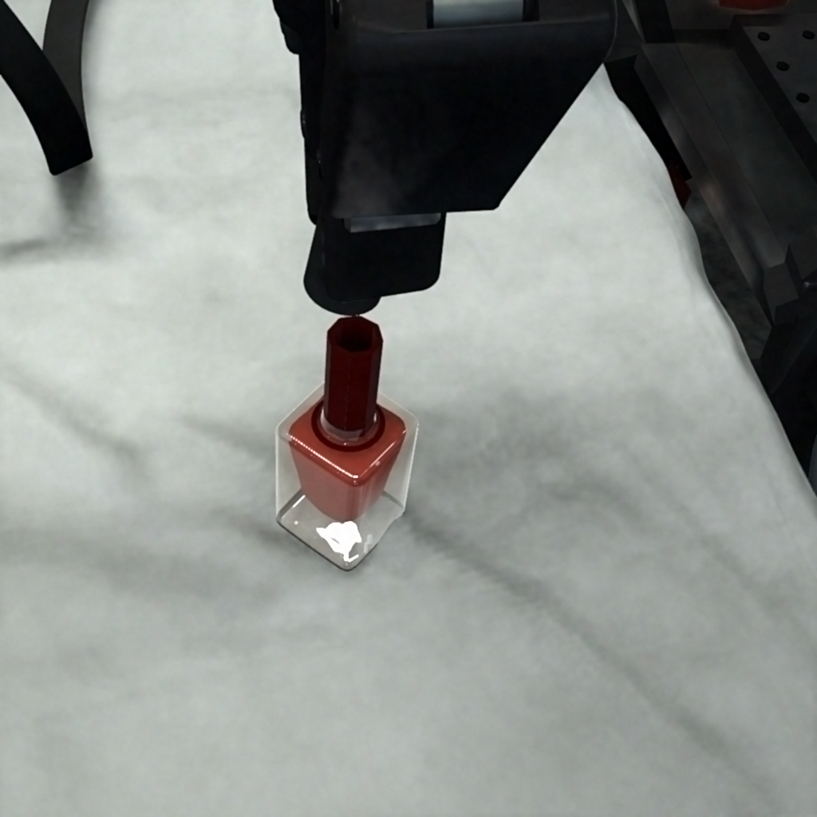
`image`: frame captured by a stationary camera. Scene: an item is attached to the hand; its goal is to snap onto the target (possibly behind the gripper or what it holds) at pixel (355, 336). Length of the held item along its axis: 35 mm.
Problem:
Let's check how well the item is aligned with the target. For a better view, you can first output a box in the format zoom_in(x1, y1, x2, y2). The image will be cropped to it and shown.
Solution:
zoom_in(240, 220, 430, 410)
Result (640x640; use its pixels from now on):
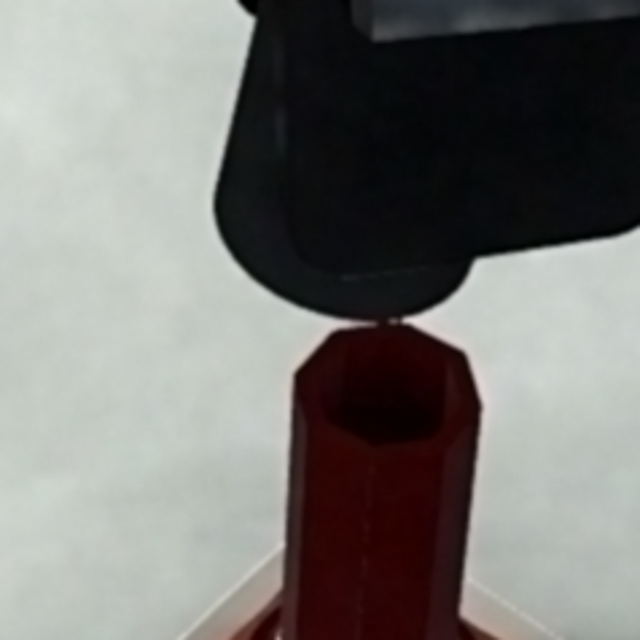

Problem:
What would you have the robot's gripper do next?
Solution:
Swing the item's tail end 9° left, pivoting on its bottom. Move the item 4 mm right. Then push it straight on.
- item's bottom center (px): (344, 225)
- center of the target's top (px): (387, 390)
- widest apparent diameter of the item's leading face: 270 px
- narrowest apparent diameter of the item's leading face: 188 px
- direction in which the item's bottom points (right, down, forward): [-0.24, 0.61, 0.76]
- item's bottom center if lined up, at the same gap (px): (401, 221)
